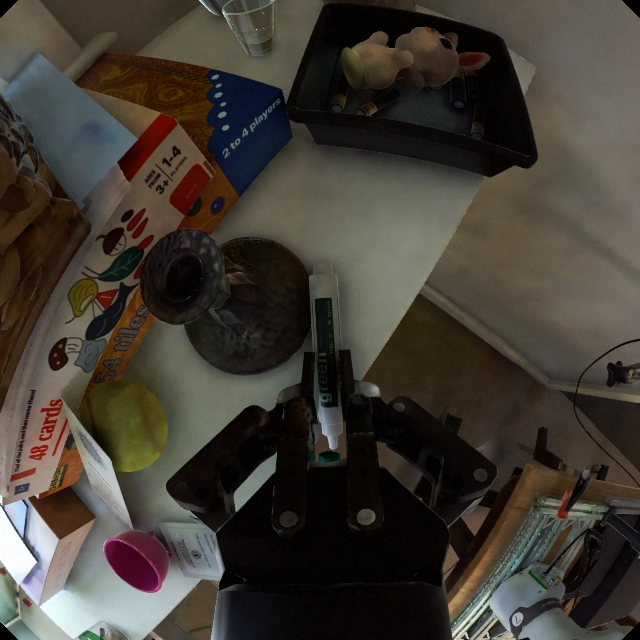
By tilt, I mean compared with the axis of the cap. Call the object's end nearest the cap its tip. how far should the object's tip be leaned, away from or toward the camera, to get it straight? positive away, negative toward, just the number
-4°
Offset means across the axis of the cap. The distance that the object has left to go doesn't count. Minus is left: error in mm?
3 mm
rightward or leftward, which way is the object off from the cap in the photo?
rightward
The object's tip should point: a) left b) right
a
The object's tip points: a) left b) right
b
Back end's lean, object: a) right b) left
b
